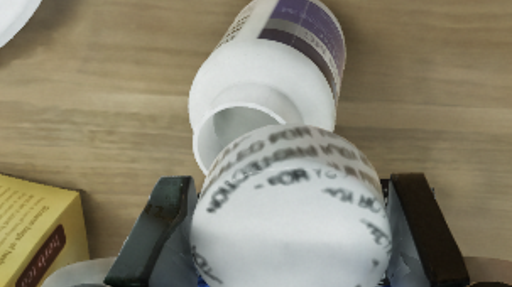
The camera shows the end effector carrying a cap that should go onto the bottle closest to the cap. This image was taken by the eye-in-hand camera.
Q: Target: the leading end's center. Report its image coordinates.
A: (293, 201)
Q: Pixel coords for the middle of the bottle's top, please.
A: (245, 152)
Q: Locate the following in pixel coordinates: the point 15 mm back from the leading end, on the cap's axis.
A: (292, 246)
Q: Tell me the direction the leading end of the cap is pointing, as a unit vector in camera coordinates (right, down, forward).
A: [0.02, -0.60, 0.80]
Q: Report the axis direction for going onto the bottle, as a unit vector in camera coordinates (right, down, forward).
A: [0.16, -0.61, 0.78]
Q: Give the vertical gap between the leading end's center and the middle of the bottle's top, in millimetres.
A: 33 mm
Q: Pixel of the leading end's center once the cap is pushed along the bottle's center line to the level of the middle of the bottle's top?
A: (311, 126)
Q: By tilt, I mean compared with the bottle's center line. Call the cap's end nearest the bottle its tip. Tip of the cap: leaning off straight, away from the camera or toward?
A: Away
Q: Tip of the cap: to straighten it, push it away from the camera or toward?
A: Toward
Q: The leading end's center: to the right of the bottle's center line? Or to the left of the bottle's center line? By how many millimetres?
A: Right, 15 mm
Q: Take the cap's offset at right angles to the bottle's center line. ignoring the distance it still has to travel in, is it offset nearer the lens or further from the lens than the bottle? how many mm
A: nearer the lens, 14 mm
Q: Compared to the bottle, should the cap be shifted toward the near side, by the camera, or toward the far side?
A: Toward the far side, 14 mm.
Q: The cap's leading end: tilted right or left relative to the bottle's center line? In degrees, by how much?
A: Left, 7°
